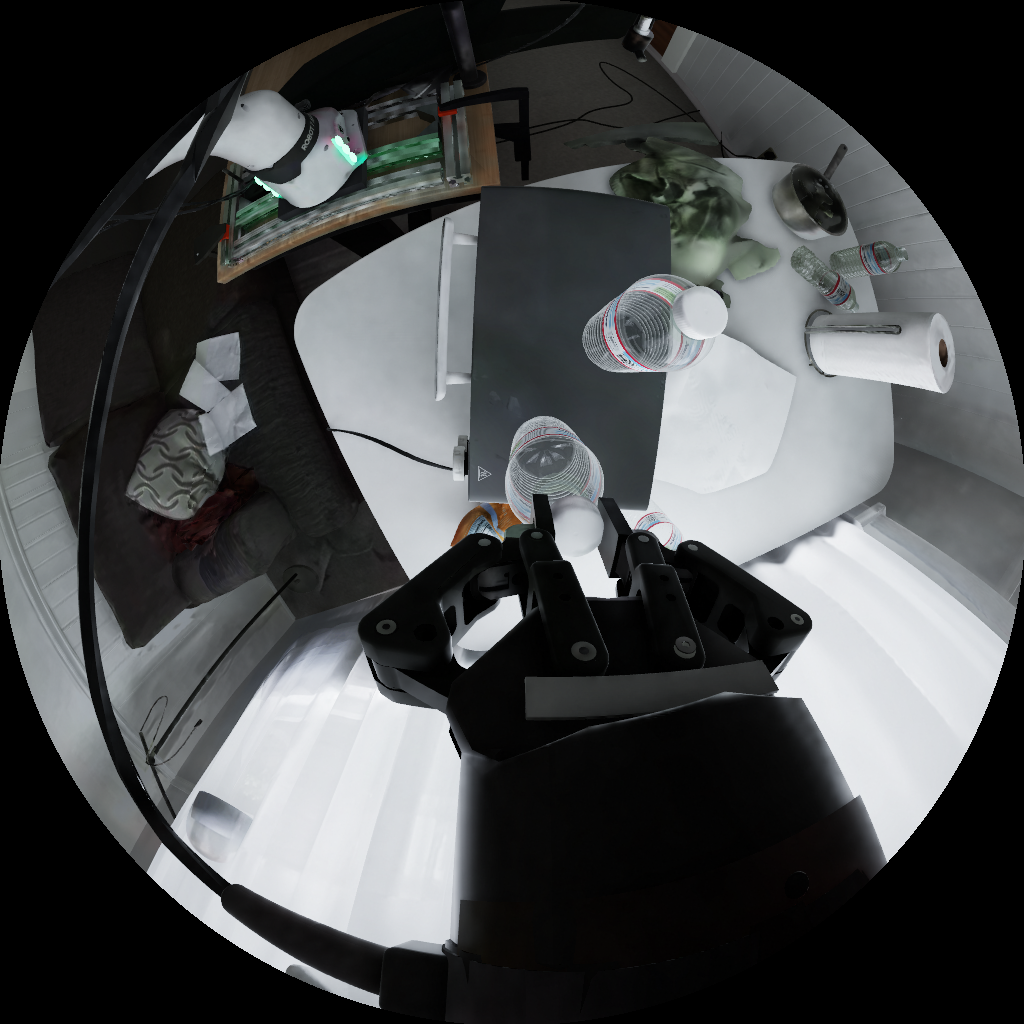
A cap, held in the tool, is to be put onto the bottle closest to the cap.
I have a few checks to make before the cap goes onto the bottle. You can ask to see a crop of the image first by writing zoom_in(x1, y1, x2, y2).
zoom_in(510, 450, 620, 560)
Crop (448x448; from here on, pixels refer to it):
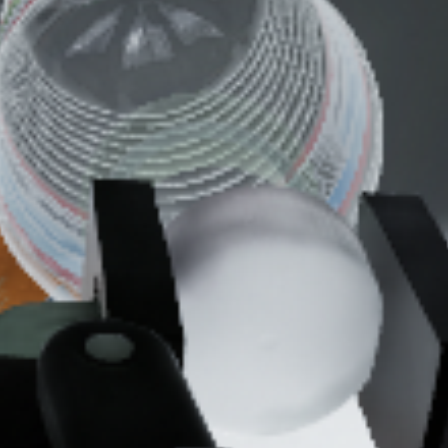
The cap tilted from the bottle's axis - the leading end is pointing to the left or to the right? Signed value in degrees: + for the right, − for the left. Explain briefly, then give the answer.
Leading end at (253, 291)
10 mm back along its center line: (266, 337)
If it were straight, that would be at (264, 327)
The difference has a component of 0.2 px to the right
At about 9.16 px/mm, that's 0.2 / 9.16 = 0.0 mm
Its rear end leans asin(0.0 / 10) = 0° that way
=> 0
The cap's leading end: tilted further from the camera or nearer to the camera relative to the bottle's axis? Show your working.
Leading end at (253, 291)
10 mm back along its center line: (266, 337)
If it were straight, that would be at (264, 327)
The difference has a component of 10.1 px further from the camera
At about 8.28 px/mm, that's 10.1 / 8.28 = 1.2 mm
Its rear end leans asin(1.2 / 10) = 7° that way, so its leading end points nearer to the camera
=> nearer
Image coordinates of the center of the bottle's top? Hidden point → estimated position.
(204, 227)
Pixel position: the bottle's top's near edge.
(176, 127)
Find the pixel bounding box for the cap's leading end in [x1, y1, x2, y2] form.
[136, 184, 368, 390]
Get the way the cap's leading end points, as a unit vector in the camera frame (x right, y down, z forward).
[0.00, -0.47, 0.88]
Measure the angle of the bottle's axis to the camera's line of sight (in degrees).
21
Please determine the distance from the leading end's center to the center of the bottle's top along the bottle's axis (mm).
23.3
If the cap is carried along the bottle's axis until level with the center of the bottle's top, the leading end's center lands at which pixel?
(233, 221)
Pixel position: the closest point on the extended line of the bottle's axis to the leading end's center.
(221, 298)
